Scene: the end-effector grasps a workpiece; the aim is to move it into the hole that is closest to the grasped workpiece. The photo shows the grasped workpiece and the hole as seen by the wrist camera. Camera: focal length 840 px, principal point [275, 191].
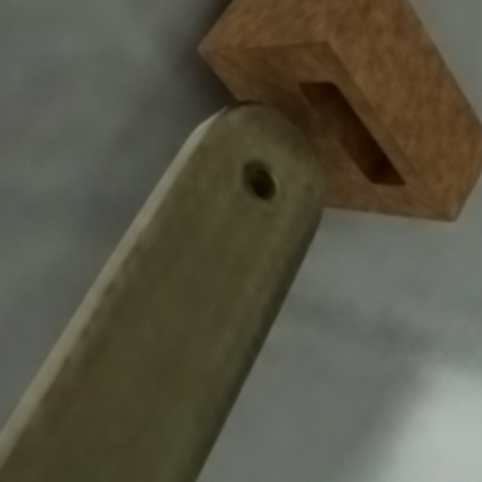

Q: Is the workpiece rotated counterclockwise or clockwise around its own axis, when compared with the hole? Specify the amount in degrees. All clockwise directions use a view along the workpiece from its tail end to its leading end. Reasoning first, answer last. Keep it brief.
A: Across its leading end, its midline runs from [258, 106] to [306, 156]
Matched to the hole, that would run from [265, 103] to [299, 159]
So it's rolled about 16° counterclockwise
Final answer: 16° counterclockwise

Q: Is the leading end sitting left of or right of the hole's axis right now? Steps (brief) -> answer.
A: Leading end at [282, 132], hole at [353, 136]
Gap along the axis ≈ 5.5 mm
Pushed straight in, it lands at [296, 111]
Its miss has a component of 61.2 px left
Scale that way ≈ 5.06 px/mm
Offset = 61.2 / 5.06 = 12.1 mm
Final answer: left

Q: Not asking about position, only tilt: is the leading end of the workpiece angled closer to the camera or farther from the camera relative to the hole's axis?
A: farther

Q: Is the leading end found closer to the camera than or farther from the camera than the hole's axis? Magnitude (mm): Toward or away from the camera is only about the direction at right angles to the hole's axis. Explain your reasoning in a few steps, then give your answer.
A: Leading end at [282, 132], hole at [353, 136]
Gap along the axis ≈ 5.5 mm
Pushed straight in, it lands at [296, 111]
Its miss has a component of 9.8 px farther from the camera
Scale that way ≈ 2.44 px/mm
Offset = 9.8 / 2.44 = 4.0 mm
Final answer: 4.0 mm farther

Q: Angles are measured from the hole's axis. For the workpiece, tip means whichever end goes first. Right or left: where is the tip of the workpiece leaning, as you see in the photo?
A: left

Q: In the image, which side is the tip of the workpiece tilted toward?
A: Left

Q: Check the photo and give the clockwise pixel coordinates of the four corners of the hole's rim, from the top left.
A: [294, 82], [333, 81], [408, 186], [370, 183]

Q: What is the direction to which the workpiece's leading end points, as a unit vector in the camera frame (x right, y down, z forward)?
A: [0.34, -0.65, 0.68]

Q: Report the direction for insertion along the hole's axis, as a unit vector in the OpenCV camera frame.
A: [0.50, -0.77, 0.39]

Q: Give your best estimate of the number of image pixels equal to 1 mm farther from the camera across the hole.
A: 2.5

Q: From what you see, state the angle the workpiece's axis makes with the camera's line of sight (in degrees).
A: 44
